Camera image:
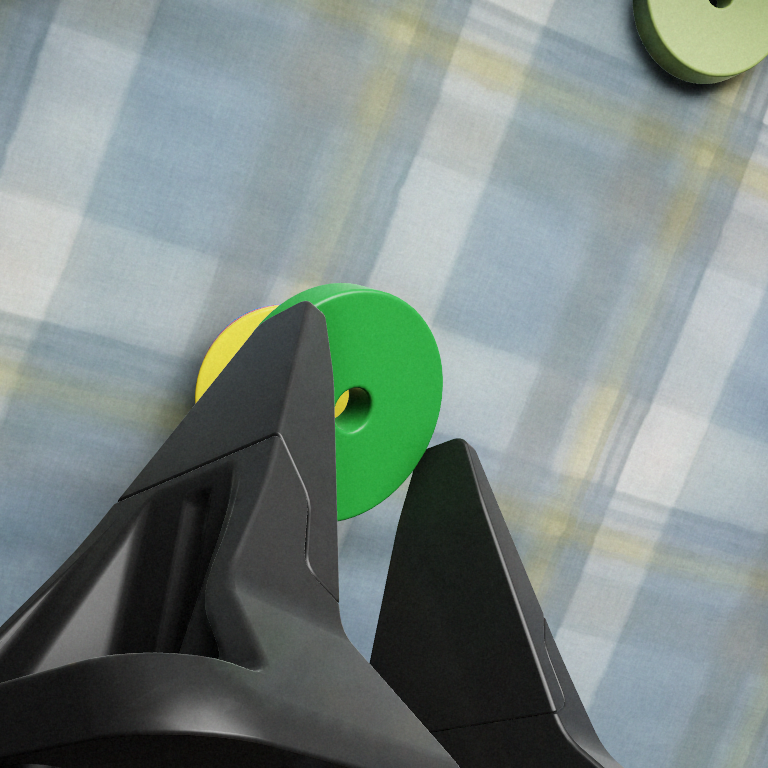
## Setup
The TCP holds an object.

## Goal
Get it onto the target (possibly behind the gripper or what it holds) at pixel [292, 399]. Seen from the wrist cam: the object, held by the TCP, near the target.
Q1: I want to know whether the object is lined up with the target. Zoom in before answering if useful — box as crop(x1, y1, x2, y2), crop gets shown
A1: crop(80, 120, 510, 550)
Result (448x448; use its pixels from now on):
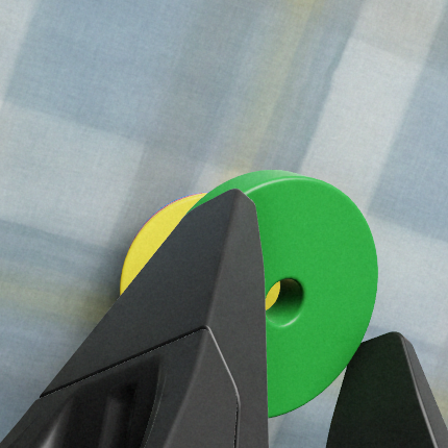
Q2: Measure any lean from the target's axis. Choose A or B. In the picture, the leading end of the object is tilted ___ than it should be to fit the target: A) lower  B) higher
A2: B
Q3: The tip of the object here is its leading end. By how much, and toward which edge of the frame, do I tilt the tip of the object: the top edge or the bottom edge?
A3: 10° toward the bottom edge
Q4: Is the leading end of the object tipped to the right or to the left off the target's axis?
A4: left
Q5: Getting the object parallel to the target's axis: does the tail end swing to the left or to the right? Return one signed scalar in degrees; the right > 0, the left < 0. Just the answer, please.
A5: -26
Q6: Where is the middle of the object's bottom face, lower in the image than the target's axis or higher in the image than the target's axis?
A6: higher
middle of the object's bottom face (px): (260, 290)
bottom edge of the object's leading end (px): (249, 401)
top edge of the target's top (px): (219, 191)
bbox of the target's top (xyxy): [118, 192, 317, 388]
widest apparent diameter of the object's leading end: 244 px
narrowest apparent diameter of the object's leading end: 191 px
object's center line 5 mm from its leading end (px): (276, 297)
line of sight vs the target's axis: 9 degrees
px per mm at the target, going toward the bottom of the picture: 4.5
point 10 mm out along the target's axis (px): (224, 298)
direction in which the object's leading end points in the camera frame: [-0.61, -0.26, 0.75]
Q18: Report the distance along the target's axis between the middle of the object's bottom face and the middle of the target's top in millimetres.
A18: Unclear when looking along the axis: probably 19 to 37 mm. A look from the side would help.
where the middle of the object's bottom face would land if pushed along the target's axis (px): (240, 270)
